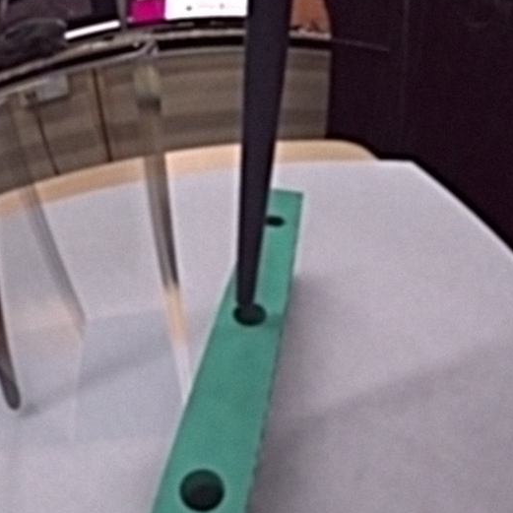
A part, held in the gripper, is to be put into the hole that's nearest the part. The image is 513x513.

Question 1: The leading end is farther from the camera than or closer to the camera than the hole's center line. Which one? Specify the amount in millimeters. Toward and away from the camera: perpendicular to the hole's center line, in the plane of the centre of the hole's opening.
Closer, 2 mm
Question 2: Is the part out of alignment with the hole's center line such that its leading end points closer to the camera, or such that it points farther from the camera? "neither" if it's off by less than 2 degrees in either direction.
Closer
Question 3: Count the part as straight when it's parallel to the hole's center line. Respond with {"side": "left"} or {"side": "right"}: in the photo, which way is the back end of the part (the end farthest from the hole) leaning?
{"side": "right"}
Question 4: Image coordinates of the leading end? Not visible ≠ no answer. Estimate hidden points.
[244, 305]
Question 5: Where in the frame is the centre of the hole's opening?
[249, 314]
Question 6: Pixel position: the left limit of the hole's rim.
[232, 313]
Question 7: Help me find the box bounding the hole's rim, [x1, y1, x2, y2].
[232, 301, 267, 326]
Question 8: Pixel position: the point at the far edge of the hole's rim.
[250, 301]
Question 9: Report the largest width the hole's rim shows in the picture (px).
35 px
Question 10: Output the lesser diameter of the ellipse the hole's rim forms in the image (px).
25 px
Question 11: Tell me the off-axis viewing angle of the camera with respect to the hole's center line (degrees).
43 degrees
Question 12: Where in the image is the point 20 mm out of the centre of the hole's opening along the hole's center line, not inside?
[252, 244]
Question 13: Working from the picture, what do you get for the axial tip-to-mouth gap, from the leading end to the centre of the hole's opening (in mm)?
5 mm
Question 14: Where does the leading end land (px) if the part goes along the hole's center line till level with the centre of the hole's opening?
[243, 320]
